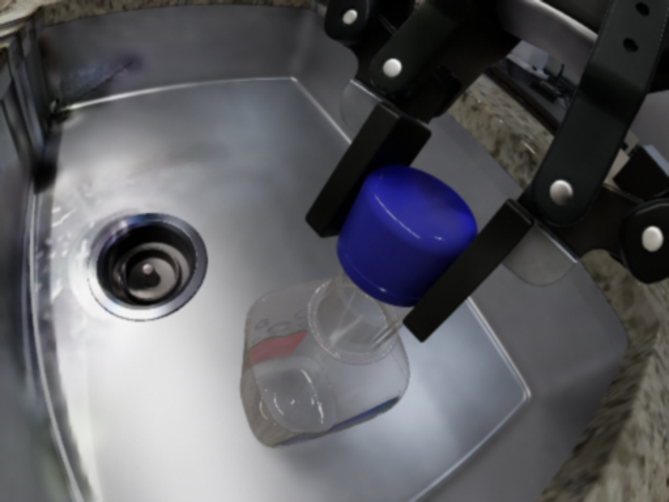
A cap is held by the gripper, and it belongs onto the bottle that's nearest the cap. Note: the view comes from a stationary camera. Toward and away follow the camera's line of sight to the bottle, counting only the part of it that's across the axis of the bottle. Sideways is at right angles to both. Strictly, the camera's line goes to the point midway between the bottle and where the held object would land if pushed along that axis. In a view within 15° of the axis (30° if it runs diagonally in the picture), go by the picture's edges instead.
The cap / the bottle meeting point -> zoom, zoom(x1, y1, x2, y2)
zoom(280, 170, 470, 360)
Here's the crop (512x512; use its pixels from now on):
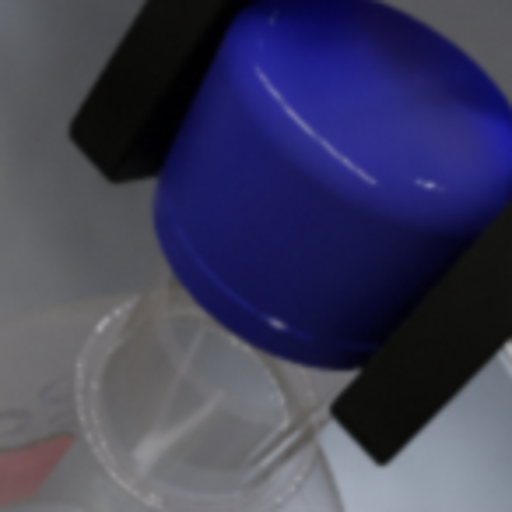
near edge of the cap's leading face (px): (228, 333)
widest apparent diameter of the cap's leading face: 305 px
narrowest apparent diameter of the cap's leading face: 201 px
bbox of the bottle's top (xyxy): [150, 215, 372, 426]
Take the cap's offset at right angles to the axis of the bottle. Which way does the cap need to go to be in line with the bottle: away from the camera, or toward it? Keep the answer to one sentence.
It needs to go toward the camera.
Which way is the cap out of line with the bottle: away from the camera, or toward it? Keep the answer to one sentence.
It is out of line away from the camera.
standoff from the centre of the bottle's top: 6.8 mm
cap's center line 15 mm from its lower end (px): (364, 136)
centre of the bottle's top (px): (266, 314)
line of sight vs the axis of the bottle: 38.6°
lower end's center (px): (297, 241)
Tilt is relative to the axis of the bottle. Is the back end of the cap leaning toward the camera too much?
No
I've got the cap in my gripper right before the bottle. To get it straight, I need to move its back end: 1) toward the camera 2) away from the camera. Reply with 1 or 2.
1
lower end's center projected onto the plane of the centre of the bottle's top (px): (271, 277)
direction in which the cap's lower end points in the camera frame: [-0.30, 0.65, 0.69]
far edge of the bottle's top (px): (317, 242)
